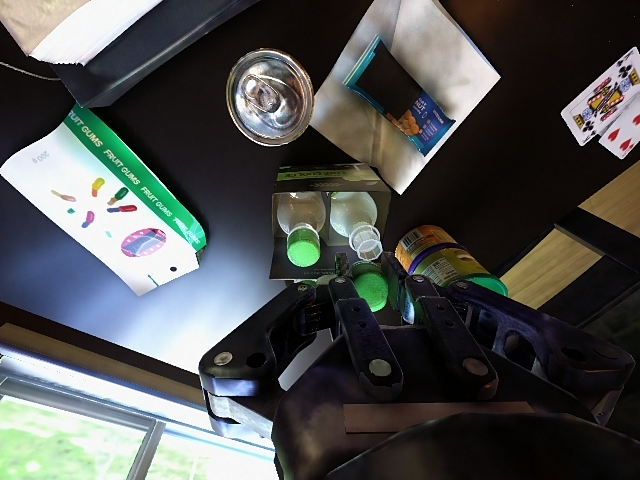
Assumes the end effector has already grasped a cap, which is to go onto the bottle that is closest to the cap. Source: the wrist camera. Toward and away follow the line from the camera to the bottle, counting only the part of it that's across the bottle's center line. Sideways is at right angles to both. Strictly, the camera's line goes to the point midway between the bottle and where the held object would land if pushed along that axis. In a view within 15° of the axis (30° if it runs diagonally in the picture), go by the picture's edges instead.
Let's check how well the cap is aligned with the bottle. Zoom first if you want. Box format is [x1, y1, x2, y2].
[300, 220, 400, 320]
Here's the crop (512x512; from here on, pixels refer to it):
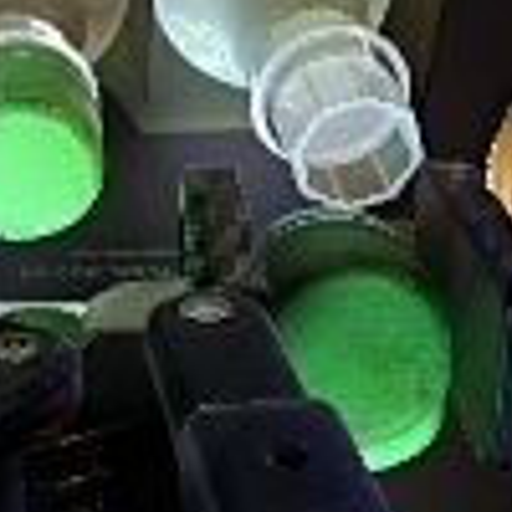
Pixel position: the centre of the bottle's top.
[357, 154]
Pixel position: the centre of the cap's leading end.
[325, 302]
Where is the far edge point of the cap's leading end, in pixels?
[363, 387]
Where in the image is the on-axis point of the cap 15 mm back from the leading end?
[347, 350]
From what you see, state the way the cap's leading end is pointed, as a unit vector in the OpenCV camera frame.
[-0.01, -0.22, 0.97]
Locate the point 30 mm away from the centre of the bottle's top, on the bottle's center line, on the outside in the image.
[412, 273]
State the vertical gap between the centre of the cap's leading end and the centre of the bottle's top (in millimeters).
37 mm
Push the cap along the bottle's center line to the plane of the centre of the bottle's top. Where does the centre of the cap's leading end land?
[271, 152]
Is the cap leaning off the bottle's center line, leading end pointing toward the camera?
No
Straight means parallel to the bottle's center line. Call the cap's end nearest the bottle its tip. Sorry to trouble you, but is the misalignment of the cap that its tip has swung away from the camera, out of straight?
Yes
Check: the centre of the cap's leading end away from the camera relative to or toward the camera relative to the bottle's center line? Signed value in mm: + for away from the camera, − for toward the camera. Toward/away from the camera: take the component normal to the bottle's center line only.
-6
